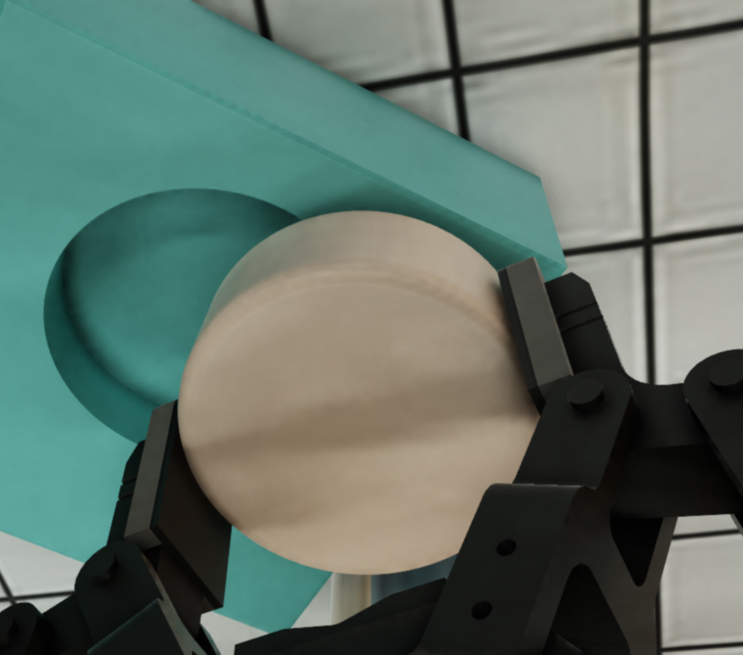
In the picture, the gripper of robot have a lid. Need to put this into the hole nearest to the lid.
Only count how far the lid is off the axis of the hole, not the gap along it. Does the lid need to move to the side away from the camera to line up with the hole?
Yes
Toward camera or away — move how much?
3.6 mm away from the camera.
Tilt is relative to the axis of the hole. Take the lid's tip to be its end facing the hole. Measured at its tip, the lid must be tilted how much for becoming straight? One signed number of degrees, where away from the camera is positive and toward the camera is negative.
-7°
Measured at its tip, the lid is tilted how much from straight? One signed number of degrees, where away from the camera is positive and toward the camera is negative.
+7°
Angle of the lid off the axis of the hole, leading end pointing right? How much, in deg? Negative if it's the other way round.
4
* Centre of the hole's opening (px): (207, 337)
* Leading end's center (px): (363, 363)
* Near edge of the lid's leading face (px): (389, 211)
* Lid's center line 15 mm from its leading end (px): (359, 402)
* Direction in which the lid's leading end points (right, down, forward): [0.11, -0.44, 0.89]
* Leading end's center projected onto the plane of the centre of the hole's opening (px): (363, 341)
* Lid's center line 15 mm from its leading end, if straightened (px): (362, 411)
